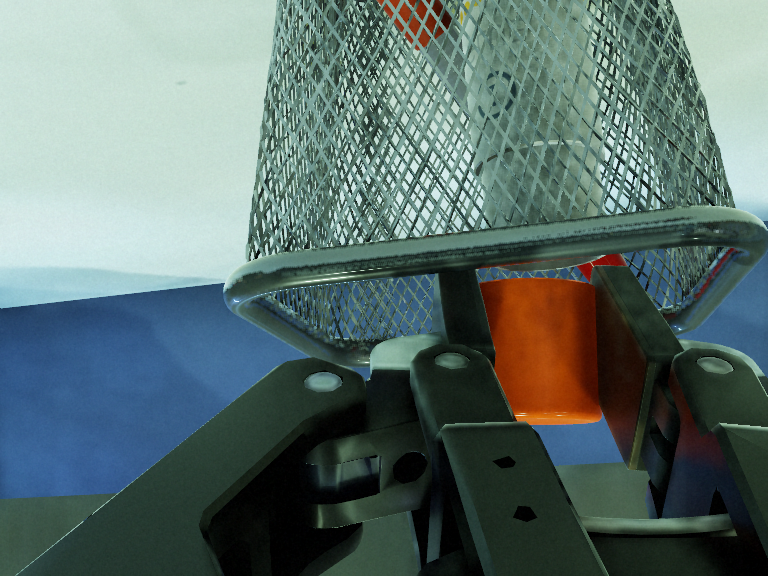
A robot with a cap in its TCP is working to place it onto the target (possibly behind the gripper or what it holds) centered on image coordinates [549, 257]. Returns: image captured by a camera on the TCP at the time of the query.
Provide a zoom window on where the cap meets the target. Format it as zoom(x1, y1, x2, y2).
zoom(390, 150, 720, 480)
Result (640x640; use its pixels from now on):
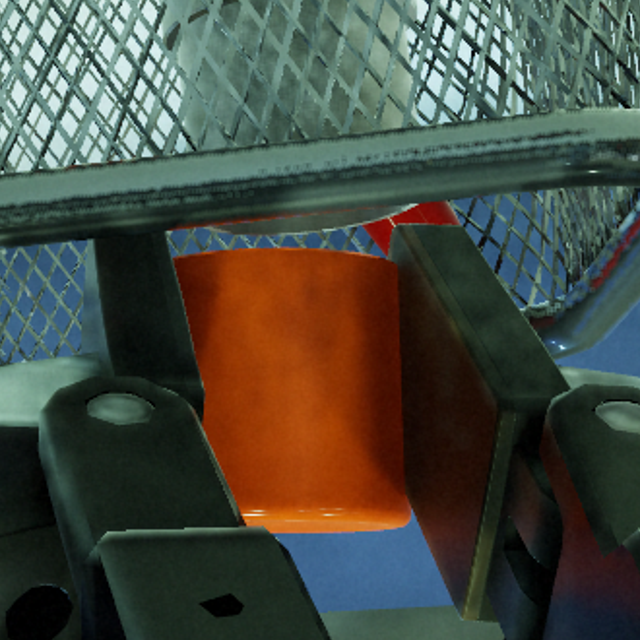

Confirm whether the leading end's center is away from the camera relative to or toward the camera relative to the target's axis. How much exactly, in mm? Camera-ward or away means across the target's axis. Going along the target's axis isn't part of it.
toward, 2.3 mm

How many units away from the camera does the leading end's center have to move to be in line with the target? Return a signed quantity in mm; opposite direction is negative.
2.3

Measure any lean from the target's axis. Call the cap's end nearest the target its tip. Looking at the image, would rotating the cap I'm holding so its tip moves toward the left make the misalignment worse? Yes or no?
No
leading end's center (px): [266, 275]
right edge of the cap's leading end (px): [404, 271]
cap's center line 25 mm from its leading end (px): [271, 524]
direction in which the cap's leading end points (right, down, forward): [0.01, -0.98, 0.20]
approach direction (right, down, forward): [-0.06, -0.97, 0.23]
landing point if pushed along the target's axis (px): [259, 207]
